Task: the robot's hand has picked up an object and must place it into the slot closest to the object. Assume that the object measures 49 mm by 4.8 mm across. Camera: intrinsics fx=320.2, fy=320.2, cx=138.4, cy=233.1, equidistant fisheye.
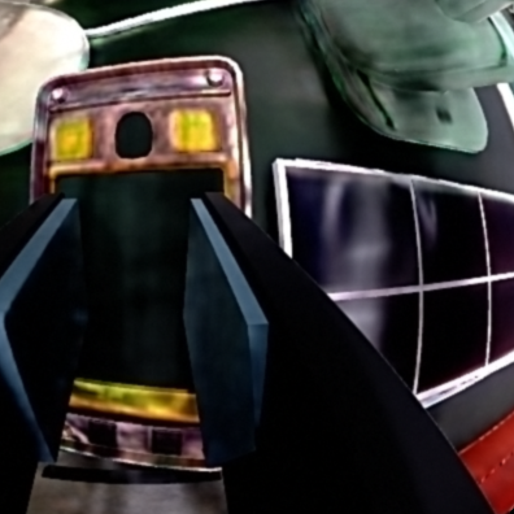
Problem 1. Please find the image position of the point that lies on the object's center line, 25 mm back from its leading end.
(133, 374)
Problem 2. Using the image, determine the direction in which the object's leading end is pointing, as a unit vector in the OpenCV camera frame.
[0.00, 1.00, -0.01]
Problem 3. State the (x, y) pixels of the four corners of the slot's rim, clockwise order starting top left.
(45, 464), (218, 466), (222, 479), (40, 477)
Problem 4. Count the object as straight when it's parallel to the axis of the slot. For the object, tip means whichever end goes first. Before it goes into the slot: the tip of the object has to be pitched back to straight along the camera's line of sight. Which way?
Away from the lens
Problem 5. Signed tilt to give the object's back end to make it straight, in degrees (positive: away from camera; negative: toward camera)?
-6.9°
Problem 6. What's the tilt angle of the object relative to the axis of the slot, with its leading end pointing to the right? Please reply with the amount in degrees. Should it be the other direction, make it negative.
-1.0
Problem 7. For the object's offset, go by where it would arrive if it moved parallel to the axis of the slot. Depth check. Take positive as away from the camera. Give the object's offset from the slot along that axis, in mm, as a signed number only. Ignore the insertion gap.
-2.4
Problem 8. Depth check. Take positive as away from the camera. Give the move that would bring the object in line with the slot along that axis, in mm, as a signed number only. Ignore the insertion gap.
+2.4
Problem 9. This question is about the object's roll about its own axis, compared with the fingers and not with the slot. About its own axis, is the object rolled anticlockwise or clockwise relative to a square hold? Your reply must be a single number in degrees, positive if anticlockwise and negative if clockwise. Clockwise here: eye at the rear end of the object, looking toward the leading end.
-13.0
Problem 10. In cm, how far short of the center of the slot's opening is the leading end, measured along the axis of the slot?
1.06 cm
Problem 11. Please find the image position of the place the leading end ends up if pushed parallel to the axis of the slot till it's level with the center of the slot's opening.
(134, 483)
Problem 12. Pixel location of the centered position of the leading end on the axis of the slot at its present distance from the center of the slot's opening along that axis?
(129, 452)
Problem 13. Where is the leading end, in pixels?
(134, 458)
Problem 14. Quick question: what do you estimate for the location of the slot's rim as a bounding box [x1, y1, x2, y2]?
[40, 464, 222, 479]
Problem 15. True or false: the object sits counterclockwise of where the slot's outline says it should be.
False.
